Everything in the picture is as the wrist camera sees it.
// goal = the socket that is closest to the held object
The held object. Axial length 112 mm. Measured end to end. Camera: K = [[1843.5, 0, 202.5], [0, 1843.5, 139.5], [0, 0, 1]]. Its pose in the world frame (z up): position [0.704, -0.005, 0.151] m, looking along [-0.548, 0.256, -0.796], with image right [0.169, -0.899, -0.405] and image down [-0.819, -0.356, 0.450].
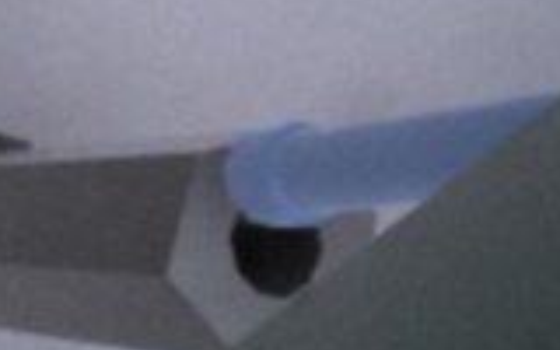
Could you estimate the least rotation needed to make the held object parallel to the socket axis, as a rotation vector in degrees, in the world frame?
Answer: [4, 1, -4]
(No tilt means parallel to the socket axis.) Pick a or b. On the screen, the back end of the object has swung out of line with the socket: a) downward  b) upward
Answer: b
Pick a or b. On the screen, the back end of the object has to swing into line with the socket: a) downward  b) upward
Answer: a
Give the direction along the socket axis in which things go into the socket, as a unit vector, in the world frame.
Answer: [-0.59, 0.62, -0.52]
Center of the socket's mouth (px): [275, 245]
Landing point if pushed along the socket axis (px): [237, 178]
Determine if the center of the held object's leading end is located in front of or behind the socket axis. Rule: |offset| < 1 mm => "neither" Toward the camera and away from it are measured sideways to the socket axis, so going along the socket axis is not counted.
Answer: In front
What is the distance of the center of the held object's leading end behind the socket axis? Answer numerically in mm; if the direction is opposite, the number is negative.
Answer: -3
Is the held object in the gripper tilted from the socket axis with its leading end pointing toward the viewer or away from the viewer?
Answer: Away
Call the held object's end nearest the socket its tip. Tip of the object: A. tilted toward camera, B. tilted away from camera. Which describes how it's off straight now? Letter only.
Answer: B
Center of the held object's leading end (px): [263, 177]
